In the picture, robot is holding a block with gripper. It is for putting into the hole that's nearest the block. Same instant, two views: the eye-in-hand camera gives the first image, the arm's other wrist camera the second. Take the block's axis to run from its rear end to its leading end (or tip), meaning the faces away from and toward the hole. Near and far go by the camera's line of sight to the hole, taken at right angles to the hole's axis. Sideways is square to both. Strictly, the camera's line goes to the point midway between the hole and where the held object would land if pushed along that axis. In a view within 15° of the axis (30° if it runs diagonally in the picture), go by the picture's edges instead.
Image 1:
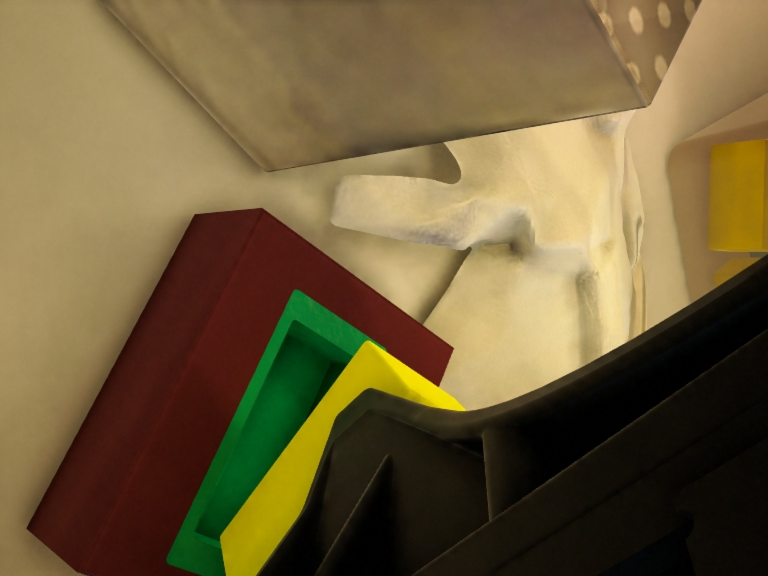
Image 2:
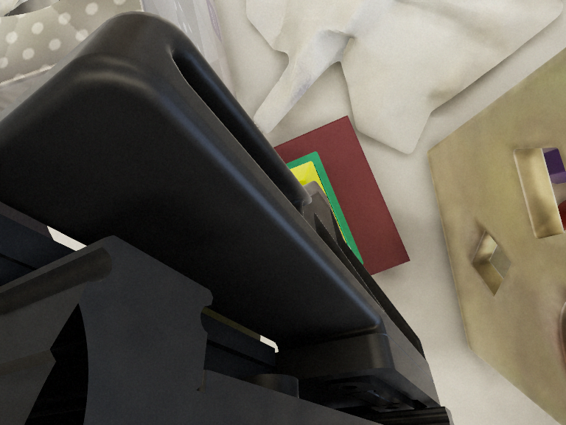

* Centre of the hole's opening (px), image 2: (310, 218)
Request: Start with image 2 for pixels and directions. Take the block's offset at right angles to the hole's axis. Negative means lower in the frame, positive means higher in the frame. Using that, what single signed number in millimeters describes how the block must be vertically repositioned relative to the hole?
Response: +1.5 mm
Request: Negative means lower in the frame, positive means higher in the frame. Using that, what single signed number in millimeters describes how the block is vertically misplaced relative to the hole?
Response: -1.5 mm
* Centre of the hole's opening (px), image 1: (288, 444)
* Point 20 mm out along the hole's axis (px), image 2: (309, 217)
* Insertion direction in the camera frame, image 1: [-0.66, -0.03, 0.75]
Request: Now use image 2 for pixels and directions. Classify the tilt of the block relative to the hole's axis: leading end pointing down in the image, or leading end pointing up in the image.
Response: Up
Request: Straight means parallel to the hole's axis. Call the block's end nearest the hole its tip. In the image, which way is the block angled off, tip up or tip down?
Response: Tip up
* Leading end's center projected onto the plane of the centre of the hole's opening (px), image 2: (309, 220)
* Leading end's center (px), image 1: (339, 465)
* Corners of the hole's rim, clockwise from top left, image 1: (293, 318), (370, 367), (283, 571), (190, 537)
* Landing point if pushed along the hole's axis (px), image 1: (283, 447)
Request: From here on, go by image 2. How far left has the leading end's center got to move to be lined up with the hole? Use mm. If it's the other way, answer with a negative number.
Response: -0.6
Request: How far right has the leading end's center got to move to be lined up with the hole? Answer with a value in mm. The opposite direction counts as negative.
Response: 0.6
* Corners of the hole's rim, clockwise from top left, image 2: (270, 183), (315, 163), (353, 255), (305, 273)
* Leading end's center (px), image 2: (307, 219)
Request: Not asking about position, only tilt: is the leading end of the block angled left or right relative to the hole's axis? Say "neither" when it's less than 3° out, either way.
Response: Right
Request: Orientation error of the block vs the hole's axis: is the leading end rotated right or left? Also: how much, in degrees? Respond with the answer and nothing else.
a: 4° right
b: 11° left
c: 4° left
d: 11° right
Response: a
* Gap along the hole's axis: 24.4 mm
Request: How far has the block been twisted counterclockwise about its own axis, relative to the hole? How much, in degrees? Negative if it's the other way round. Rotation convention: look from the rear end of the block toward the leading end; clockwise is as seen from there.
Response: -2
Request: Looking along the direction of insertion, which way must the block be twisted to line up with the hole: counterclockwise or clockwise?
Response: counterclockwise
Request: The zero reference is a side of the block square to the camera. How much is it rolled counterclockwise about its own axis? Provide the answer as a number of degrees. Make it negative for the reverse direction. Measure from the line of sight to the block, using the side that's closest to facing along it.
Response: 36
